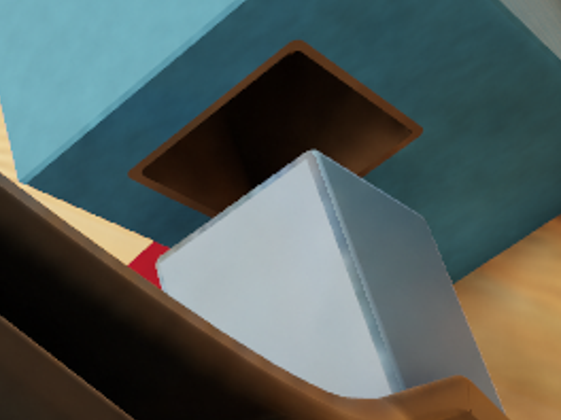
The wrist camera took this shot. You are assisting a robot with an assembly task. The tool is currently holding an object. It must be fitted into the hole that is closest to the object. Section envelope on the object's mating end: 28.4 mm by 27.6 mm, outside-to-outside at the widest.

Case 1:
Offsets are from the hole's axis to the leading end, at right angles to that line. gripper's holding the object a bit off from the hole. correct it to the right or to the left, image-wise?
to the right

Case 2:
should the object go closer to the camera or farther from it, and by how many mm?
closer to the camera, 2 mm
